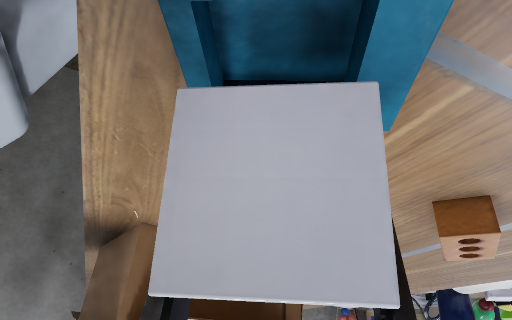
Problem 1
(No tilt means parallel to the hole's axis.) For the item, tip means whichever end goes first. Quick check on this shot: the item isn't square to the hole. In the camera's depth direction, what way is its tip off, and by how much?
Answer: Toward the camera, 9°
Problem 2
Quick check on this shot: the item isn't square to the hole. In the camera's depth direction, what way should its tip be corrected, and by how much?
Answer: Away from the camera, 9°
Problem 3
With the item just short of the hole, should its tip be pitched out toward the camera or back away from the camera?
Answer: Back away from the camera
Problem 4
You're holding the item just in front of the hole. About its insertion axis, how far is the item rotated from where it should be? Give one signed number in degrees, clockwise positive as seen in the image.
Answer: -3°
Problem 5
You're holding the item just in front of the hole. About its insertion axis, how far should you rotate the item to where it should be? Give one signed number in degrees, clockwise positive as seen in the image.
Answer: +3°
